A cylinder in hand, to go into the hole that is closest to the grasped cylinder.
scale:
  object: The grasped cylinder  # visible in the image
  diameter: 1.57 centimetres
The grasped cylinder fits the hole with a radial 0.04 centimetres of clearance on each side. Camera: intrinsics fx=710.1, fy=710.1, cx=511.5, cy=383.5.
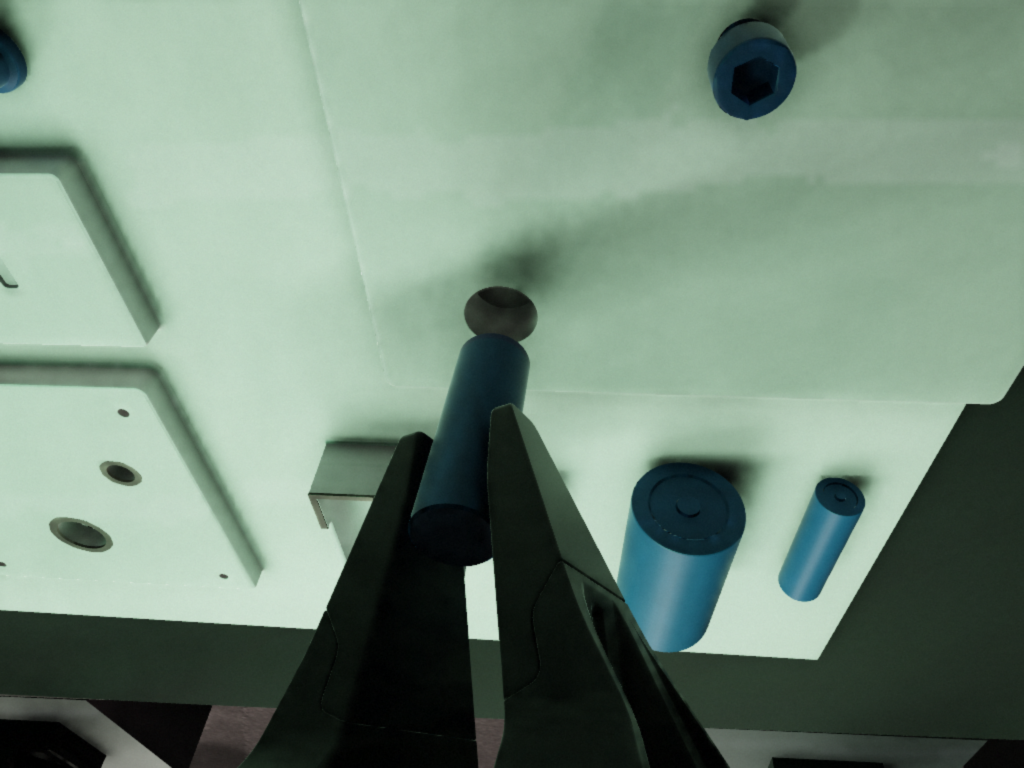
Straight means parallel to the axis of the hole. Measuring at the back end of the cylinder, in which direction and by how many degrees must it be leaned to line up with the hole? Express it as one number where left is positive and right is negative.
-3°
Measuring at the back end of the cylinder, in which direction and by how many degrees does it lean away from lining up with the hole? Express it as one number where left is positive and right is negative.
+3°
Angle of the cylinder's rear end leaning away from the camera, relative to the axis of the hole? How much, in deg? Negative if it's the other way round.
-6
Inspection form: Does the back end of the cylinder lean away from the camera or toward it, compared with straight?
The back end leans 6° toward the camera.
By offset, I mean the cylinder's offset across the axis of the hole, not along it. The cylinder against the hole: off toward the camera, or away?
away
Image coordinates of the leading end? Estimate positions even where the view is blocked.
(494,361)
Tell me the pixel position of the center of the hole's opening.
(500,316)
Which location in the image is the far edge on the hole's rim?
(496,343)
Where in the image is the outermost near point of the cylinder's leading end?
(498,332)
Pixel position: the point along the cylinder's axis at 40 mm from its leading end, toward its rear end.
(463,497)
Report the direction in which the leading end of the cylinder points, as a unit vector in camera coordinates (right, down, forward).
[0.12, -0.62, 0.78]
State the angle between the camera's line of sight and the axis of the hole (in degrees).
39°
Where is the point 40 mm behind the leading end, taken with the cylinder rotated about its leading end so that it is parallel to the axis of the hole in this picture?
(471,513)
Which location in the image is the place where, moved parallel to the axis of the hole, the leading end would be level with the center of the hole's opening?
(500,322)
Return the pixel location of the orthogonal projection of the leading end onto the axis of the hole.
(495,355)
